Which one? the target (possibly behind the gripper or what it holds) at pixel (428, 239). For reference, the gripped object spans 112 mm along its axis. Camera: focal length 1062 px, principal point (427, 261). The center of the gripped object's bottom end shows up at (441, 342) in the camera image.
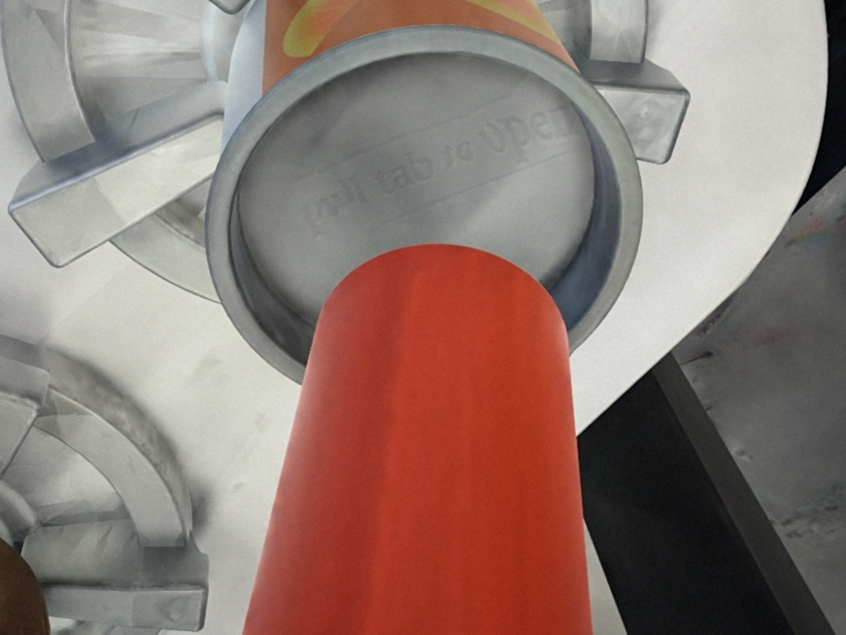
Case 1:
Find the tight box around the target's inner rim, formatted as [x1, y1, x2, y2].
[232, 54, 618, 392]
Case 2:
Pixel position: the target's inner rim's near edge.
(382, 59)
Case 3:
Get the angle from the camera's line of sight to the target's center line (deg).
32
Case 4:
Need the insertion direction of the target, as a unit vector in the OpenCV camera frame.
[-0.14, -0.52, 0.84]
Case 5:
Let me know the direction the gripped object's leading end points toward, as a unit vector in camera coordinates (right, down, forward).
[0.06, -0.57, 0.82]
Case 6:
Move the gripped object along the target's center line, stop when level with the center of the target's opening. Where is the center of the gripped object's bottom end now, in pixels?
(422, 267)
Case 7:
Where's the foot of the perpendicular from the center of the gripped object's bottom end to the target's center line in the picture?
(448, 312)
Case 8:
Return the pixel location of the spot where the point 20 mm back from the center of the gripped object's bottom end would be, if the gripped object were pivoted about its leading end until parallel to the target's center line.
(466, 439)
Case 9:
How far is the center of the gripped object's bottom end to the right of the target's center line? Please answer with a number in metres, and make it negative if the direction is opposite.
-0.0019
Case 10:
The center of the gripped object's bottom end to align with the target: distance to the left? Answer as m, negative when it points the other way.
-0.0019
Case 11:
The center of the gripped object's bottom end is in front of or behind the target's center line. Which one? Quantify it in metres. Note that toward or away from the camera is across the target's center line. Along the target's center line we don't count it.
0.0046 m behind
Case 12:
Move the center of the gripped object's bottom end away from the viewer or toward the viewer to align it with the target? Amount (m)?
0.0046 m toward
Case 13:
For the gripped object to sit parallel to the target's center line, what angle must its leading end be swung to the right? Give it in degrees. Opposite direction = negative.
-12
